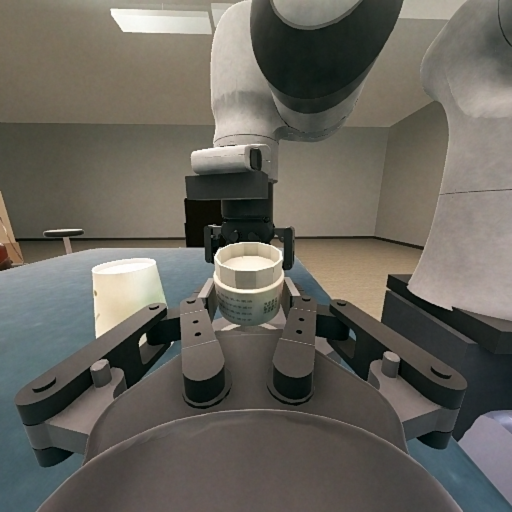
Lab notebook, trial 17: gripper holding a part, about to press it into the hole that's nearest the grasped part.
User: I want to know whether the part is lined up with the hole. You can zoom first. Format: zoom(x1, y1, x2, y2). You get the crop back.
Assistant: zoom(150, 210, 340, 400)
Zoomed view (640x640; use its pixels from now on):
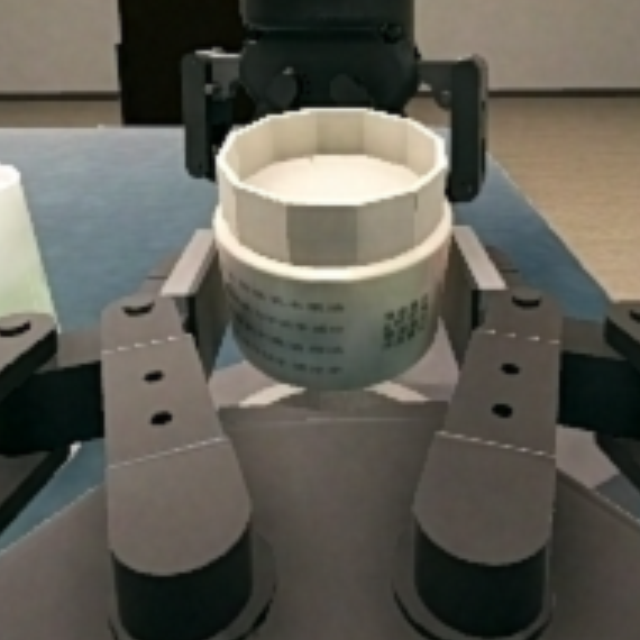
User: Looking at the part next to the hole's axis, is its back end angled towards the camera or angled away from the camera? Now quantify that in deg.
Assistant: 11.8° towards
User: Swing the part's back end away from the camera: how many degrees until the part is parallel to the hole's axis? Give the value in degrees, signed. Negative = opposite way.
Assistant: 11.8
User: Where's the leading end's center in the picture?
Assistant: (335, 317)
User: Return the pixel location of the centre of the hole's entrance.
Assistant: (334, 449)
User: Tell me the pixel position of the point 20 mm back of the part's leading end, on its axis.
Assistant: (334, 246)
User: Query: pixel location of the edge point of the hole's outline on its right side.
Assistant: (440, 446)
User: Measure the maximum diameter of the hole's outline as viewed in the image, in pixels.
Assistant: 216
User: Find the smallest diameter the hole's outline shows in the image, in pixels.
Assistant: 147
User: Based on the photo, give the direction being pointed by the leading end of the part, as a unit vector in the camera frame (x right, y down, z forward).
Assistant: [0.00, 0.90, 0.43]
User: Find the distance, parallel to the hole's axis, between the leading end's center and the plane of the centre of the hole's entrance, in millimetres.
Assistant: 36.2 mm
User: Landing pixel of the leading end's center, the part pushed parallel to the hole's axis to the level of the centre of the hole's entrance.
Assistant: (337, 449)
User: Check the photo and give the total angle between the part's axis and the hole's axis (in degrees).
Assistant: 11.8
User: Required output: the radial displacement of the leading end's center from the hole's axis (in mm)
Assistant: 0.6
